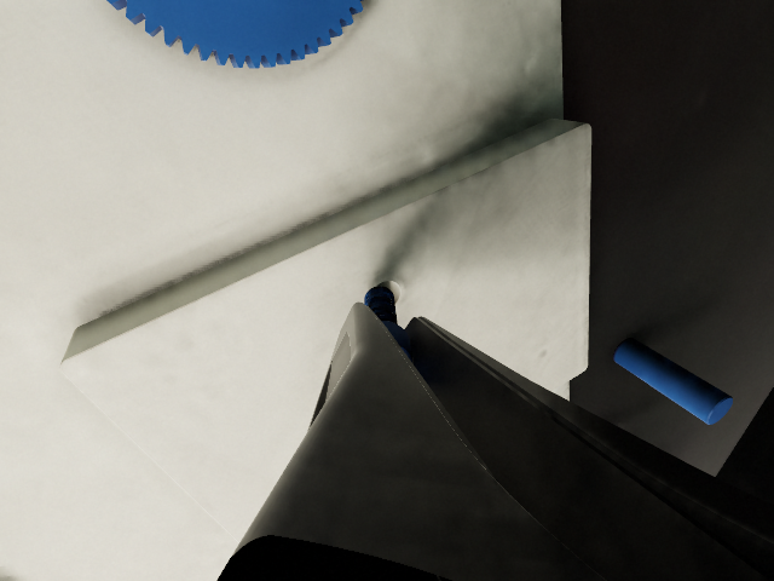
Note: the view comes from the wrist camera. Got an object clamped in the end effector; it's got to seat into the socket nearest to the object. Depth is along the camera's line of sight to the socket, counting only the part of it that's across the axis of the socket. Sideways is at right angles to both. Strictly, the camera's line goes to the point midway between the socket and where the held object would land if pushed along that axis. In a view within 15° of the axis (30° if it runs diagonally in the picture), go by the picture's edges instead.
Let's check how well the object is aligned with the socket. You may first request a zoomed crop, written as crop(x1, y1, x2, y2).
crop(310, 220, 440, 350)
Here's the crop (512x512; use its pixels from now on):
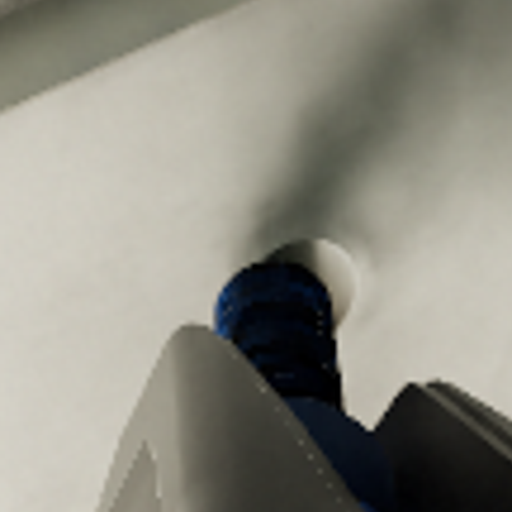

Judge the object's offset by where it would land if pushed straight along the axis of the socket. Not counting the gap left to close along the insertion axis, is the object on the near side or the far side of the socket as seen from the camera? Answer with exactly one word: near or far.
near

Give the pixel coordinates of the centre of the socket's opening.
[299, 297]

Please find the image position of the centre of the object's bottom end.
[272, 308]

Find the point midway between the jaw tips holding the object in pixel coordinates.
[278, 400]

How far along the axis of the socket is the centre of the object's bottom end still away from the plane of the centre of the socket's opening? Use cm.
0.37 cm

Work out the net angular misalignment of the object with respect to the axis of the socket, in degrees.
21
